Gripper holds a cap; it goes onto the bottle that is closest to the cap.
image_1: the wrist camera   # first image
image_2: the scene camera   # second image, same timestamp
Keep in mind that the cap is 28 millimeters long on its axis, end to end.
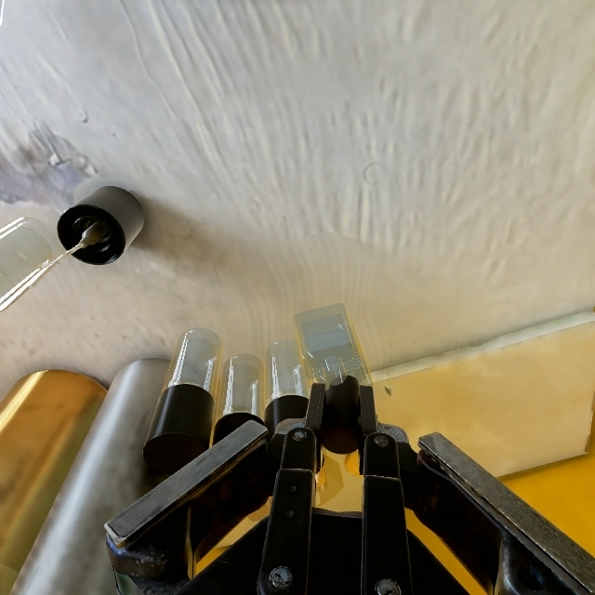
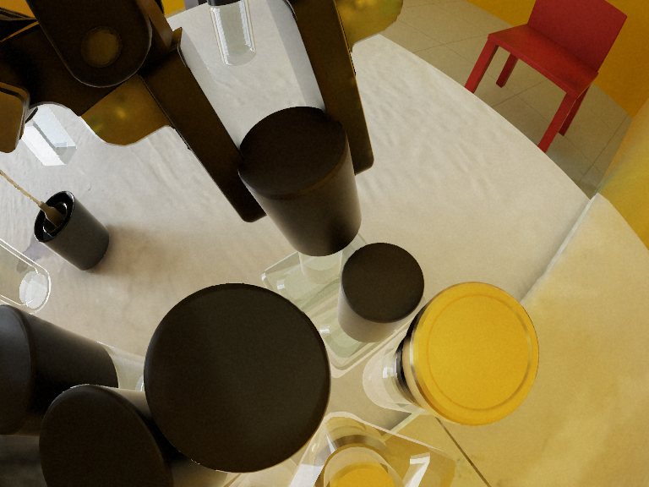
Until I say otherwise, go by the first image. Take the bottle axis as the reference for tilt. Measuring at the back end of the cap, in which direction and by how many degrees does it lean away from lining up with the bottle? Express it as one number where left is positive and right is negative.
+11°
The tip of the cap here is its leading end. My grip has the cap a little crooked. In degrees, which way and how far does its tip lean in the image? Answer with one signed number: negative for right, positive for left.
-11°
